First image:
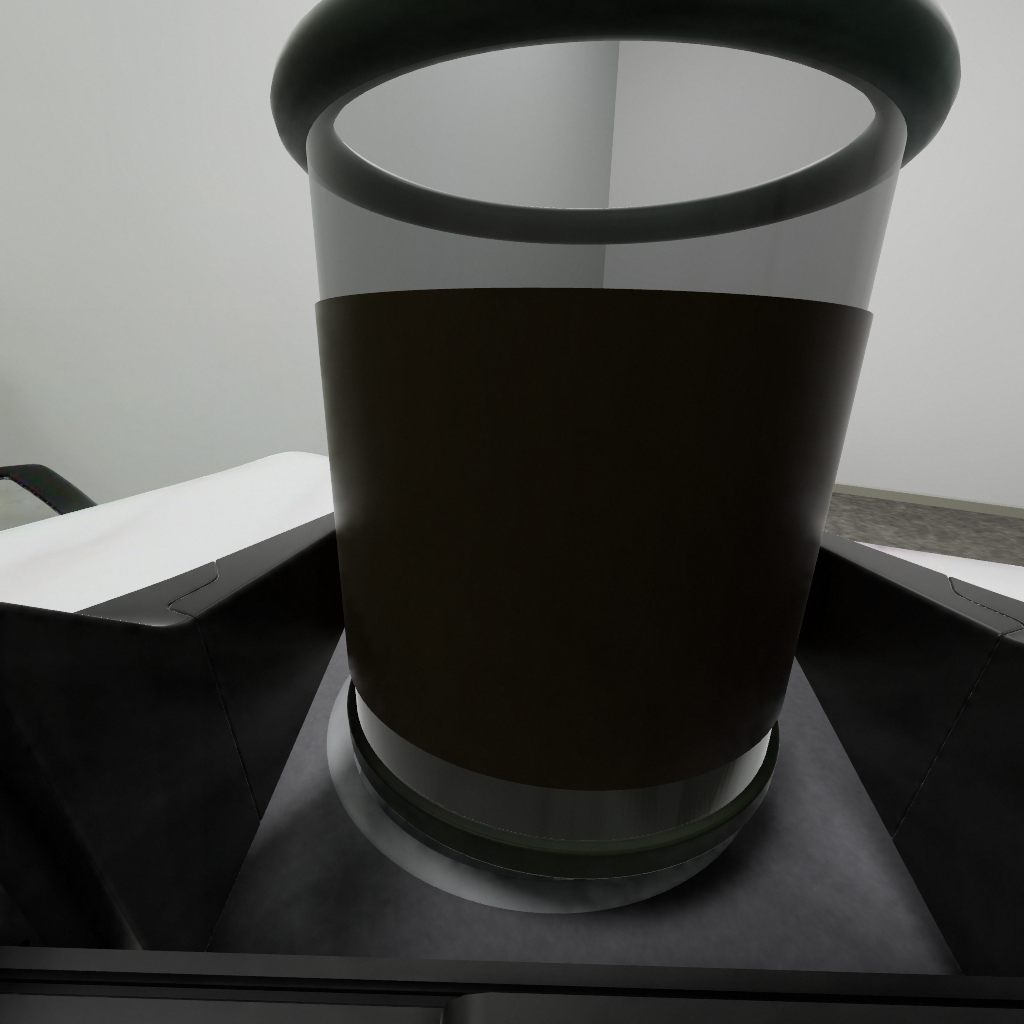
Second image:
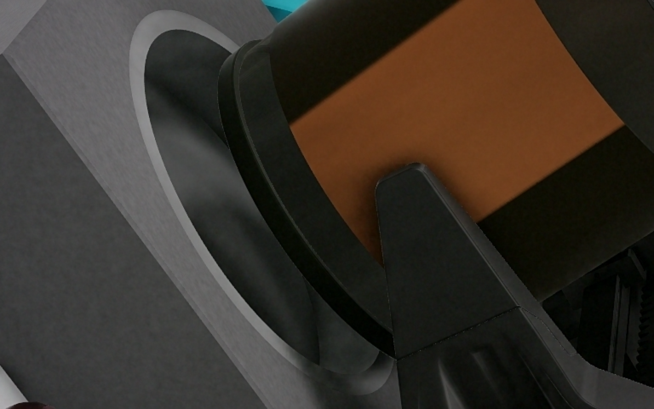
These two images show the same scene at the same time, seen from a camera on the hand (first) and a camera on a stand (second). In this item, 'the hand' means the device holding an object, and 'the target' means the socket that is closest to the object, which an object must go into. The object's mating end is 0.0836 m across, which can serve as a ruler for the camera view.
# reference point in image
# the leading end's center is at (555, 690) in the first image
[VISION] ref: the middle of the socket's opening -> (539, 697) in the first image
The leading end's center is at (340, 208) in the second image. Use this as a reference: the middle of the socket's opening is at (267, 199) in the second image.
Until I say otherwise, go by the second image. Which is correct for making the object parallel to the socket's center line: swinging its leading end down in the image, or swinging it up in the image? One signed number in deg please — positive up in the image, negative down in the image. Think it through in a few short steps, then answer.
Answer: Leading end at (340, 208)
50 mm back along its center line: (520, 83)
If it were straight, that would be at (529, 96)
The difference has a component of 15.7 px up in the image
At about 4.68 px/mm, that's 15.7 / 4.68 = 3.4 mm
Its back end leans asin(3.4 / 50) = 4° that way, so its leading end points down in the image
So: 4
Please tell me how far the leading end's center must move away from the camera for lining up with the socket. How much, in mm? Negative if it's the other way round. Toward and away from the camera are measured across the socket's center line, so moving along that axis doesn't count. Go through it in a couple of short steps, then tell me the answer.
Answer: The second image: leading end at (340, 208), socket at (267, 199)
The first image: leading end at (555, 690), socket at (539, 697)
Let g be the gap along the axis, d the offset away from the second image's camera, and s the offset downward in the second image
s ≈ 10.1 mm
In the second image it looks 12.7 mm out along the axis: 0.93 g + 0.37 d = 12.7
In the first image it looks 3.4 mm across the axis (right is positive): 0.97 d - 0.22 s = 3.4
Solving: g = 11.4 mm, d = 5.8 mm
So: -5.8
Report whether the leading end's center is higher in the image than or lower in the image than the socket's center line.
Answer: lower
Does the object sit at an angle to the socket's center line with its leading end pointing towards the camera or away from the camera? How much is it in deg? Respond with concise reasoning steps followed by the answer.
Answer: If it were straight, the object would be seen about 70° from end-on
It's seen about 69° from end-on
Its back end leans 70 - 69 = 1° towards the camera, so its leading end points away from the camera
So: 1 deg away
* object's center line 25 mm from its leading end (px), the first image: (562, 581)
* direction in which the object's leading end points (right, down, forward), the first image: [-0.03, 0.96, 0.29]
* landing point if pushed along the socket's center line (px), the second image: (299, 233)
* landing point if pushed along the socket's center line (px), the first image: (553, 732)
